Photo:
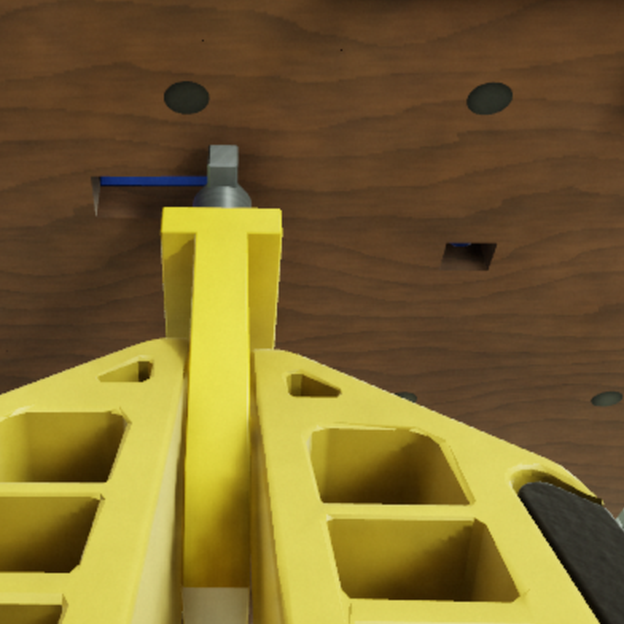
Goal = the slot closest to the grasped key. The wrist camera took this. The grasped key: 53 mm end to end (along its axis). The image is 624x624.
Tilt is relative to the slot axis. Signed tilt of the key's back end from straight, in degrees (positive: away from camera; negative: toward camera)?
-3°

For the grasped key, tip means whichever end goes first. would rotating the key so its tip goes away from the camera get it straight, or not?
no

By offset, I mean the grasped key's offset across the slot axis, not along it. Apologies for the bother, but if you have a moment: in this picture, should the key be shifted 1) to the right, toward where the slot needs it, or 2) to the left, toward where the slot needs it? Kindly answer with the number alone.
2

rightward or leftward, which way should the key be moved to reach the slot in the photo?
leftward

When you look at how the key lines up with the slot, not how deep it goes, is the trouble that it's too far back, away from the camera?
No
